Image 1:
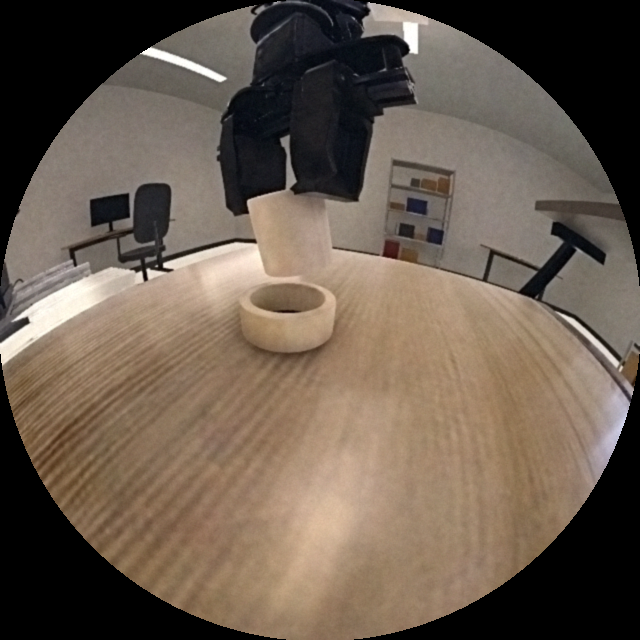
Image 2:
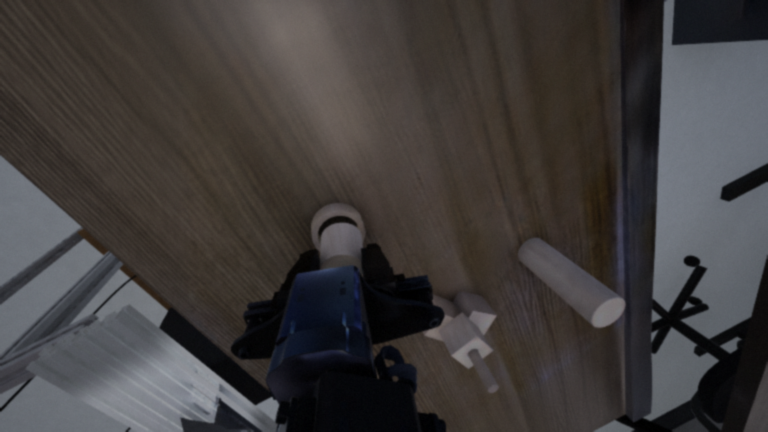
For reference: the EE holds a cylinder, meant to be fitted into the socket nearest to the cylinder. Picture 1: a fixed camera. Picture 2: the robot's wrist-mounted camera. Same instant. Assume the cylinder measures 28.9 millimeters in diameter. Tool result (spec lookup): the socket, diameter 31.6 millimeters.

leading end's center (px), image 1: [298, 263]
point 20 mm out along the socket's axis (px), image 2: [342, 248]
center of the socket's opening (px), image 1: [287, 295]
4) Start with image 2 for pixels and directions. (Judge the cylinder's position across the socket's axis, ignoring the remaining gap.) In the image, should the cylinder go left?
Yes
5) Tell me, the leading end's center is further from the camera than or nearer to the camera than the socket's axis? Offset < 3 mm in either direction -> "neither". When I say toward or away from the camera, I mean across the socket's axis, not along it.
nearer
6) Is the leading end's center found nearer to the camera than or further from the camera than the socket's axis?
nearer
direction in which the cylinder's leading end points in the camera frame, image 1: [0.16, 0.82, 0.55]
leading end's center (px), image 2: [341, 237]
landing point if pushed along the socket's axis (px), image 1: [297, 293]
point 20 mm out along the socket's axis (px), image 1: [289, 248]
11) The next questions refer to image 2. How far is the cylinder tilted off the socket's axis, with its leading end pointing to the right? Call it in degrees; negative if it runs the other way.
8
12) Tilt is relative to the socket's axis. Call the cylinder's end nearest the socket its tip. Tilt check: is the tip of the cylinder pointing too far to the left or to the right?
right
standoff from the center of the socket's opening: 13.4 mm
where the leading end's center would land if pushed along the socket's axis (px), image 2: [339, 229]
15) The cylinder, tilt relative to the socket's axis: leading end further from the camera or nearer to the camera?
nearer
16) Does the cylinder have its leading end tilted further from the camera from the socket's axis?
no
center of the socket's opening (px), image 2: [339, 235]
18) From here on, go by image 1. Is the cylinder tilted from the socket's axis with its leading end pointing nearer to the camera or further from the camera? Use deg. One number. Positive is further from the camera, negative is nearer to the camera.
4
